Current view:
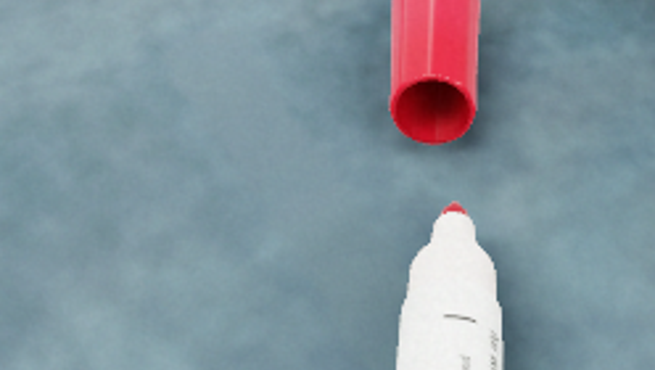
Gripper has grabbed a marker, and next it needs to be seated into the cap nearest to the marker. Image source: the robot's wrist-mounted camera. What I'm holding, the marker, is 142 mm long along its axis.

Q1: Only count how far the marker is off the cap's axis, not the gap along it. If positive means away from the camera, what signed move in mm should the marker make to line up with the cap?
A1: +3.6 mm
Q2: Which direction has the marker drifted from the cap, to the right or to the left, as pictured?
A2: It has drifted to the right.
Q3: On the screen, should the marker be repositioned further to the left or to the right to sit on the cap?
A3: It should be repositioned further to the left.
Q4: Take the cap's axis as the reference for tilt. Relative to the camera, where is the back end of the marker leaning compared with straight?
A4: Toward the camera
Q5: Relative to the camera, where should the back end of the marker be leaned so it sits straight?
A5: Away from the camera
